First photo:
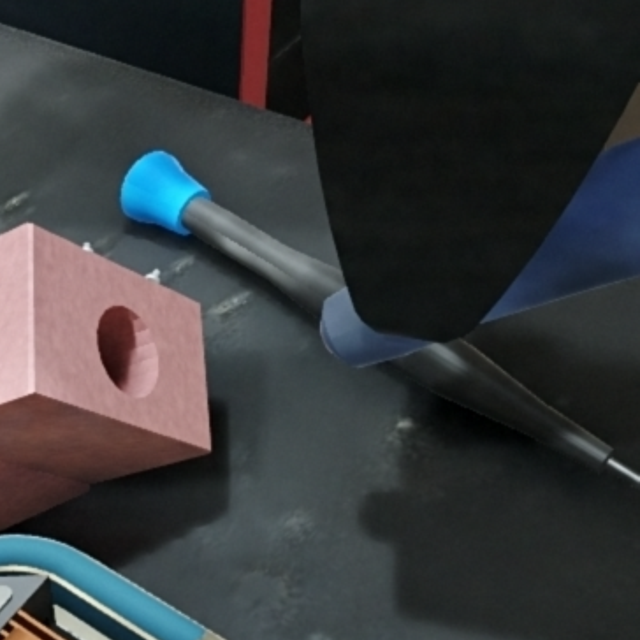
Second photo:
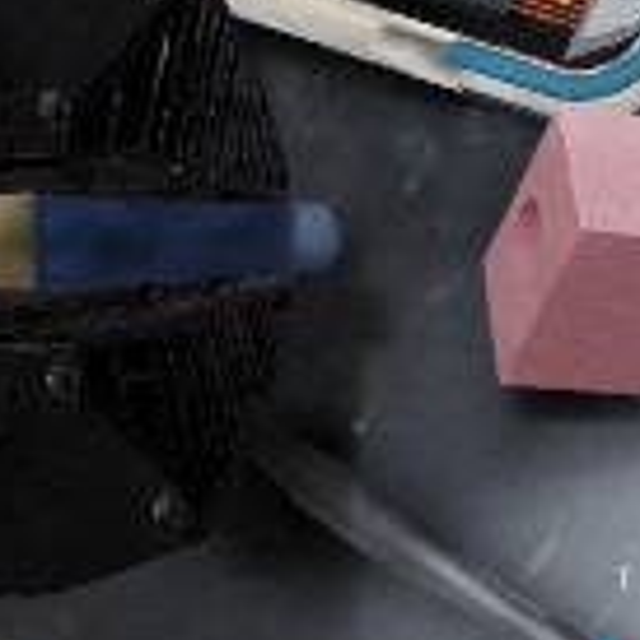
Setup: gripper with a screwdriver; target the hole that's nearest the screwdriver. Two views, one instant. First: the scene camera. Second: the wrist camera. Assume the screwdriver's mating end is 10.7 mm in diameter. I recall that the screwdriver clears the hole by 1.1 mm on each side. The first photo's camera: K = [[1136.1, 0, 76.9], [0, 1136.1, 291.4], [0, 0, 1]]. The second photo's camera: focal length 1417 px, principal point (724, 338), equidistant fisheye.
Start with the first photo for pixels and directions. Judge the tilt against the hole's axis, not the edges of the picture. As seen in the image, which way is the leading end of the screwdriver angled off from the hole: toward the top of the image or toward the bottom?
bottom
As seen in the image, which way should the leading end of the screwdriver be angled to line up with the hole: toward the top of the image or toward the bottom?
top
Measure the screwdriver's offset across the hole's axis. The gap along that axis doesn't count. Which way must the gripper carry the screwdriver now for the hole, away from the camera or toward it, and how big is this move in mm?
Toward the camera, 5 mm.
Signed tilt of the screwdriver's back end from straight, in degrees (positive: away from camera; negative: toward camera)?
+5°
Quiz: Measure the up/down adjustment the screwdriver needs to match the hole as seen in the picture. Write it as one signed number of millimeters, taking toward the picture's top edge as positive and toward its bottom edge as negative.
+7 mm
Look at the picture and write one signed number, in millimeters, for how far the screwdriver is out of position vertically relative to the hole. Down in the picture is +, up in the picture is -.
+7 mm
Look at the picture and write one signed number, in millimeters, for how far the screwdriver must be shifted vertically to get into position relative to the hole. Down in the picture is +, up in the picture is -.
-7 mm
